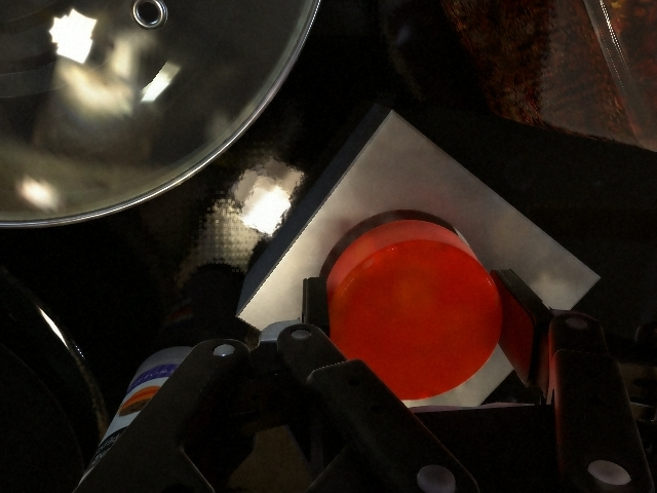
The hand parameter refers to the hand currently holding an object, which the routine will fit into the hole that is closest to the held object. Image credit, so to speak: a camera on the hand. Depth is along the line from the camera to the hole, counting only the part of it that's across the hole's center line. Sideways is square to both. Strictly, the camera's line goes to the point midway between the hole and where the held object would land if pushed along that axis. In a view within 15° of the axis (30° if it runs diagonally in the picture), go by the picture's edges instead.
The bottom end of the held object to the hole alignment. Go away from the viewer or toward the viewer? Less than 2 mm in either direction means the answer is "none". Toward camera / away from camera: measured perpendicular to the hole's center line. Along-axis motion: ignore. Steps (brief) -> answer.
Leading end at [402, 296], hole at [397, 288]
Gap along the axis ≈ 1.8 mm
Pushed straight in, it lands at [401, 294]
Its miss has a component of 7.5 px away from the viewer
Scale that way ≈ 2.56 px/mm
Offset = 7.5 / 2.56 = 2.9 mm
So: Toward
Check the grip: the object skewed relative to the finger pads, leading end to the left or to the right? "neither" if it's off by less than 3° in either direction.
neither
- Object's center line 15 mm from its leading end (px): [410, 316]
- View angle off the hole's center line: 26°
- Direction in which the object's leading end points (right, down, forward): [-0.03, -0.32, 0.95]
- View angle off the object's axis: 26°
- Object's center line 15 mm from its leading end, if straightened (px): [412, 316]
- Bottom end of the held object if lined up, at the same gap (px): [398, 290]
